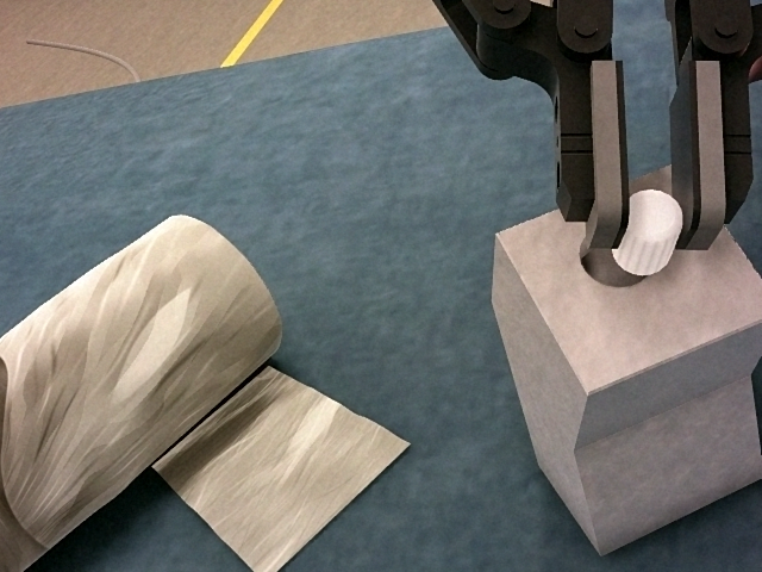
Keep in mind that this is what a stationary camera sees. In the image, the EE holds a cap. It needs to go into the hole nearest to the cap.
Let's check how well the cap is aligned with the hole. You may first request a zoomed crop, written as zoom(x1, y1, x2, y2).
zoom(512, 140, 762, 390)
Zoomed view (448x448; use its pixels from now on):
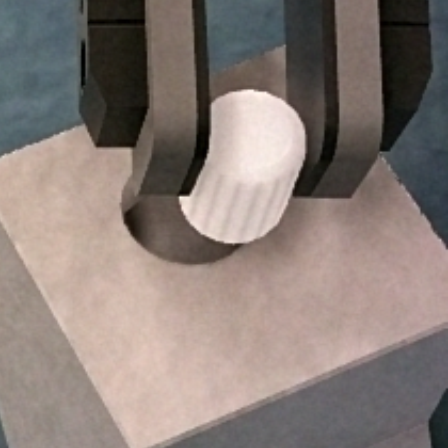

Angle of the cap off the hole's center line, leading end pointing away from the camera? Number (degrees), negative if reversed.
5

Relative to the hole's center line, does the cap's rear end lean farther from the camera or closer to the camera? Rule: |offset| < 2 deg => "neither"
Closer

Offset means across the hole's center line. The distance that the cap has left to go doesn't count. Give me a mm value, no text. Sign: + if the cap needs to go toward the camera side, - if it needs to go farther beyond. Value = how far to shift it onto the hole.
-5.7
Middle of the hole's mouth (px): (187, 207)
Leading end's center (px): (230, 200)
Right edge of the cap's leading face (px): (281, 214)
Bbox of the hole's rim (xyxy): [121, 151, 254, 264]
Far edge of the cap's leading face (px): (241, 156)
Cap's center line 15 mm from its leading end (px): (248, 146)
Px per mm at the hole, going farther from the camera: 6.1
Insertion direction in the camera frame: [0.06, 0.50, 0.87]
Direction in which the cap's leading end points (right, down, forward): [0.06, 0.42, 0.90]
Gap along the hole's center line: 13.0 mm
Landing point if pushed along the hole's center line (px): (215, 250)
